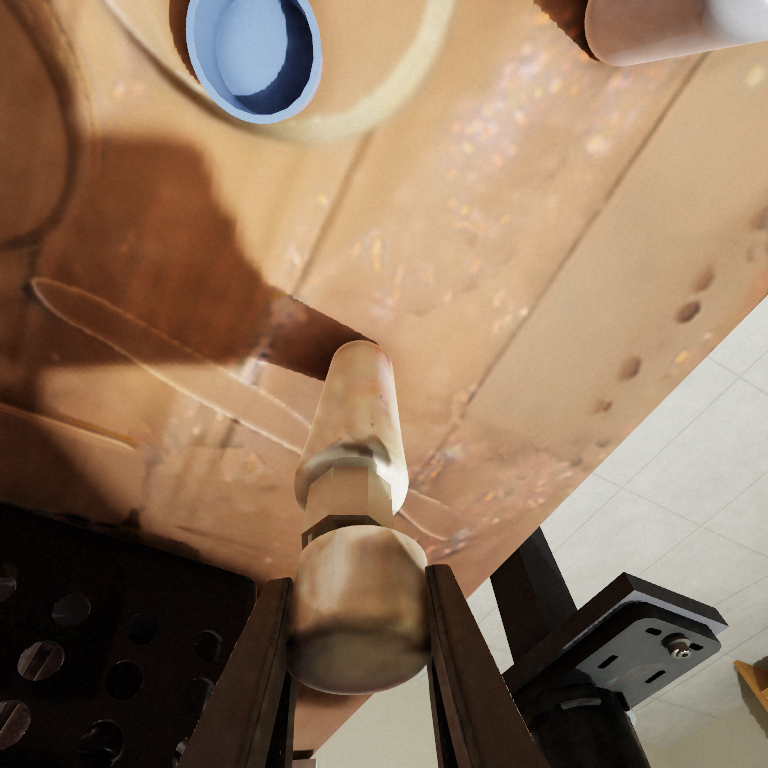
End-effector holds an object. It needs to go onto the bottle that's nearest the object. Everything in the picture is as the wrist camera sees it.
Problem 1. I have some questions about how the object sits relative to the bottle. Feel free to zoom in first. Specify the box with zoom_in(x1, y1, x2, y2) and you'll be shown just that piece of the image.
zoom_in(250, 430, 560, 740)
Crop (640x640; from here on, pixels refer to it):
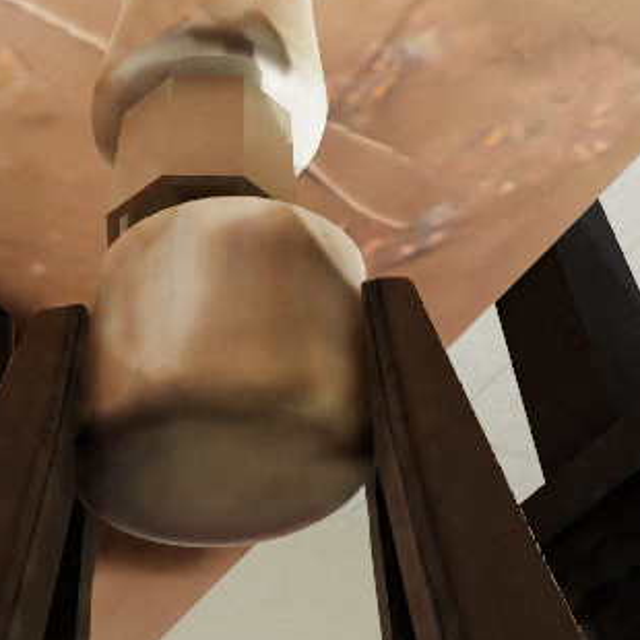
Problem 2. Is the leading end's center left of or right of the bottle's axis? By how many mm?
Right, 3.5 mm
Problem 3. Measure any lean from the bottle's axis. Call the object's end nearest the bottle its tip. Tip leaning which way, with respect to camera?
Toward the camera.
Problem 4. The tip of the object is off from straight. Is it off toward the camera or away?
toward
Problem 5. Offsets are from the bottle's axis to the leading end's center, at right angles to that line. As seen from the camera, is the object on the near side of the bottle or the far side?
near
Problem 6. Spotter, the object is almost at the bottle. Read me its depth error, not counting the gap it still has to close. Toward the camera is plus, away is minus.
+2.7 mm
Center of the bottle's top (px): (201, 242)
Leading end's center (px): (232, 274)
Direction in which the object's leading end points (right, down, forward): [-0.01, -0.55, 0.83]
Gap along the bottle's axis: 6.3 mm
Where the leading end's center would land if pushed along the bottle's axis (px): (233, 226)
